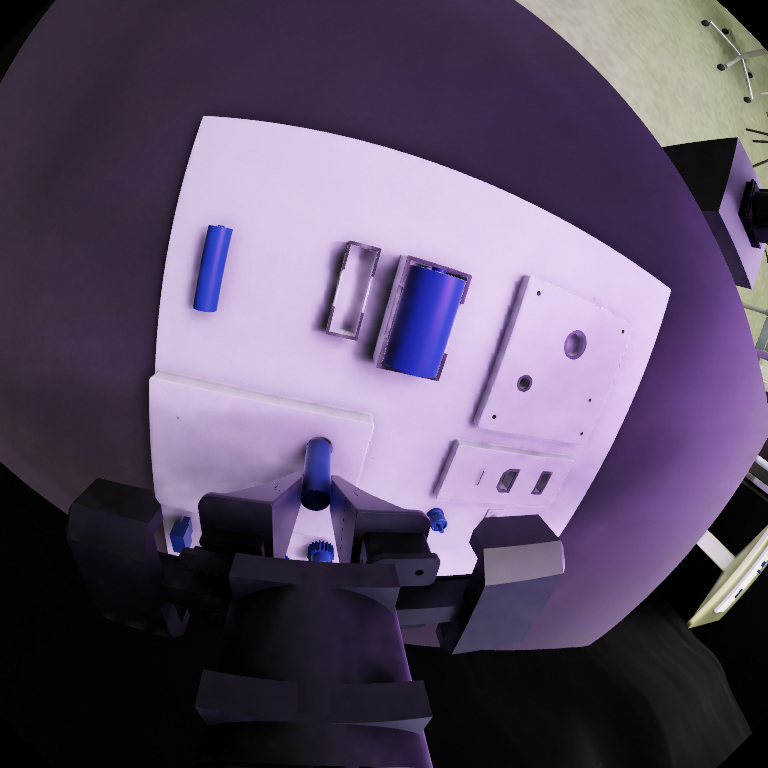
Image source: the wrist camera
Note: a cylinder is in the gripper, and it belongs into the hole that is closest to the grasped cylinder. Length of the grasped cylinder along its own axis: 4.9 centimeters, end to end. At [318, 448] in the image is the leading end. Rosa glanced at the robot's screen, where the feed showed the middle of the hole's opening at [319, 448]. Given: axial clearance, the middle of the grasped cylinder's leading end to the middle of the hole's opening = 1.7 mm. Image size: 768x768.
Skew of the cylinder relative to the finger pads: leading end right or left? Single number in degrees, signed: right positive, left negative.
0

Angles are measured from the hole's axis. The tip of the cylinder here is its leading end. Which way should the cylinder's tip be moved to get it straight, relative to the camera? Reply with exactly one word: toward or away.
away

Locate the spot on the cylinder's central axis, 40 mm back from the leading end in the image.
[316, 490]

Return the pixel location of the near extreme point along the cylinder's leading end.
[319, 438]

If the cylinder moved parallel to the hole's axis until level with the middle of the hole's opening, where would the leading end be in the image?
[319, 447]
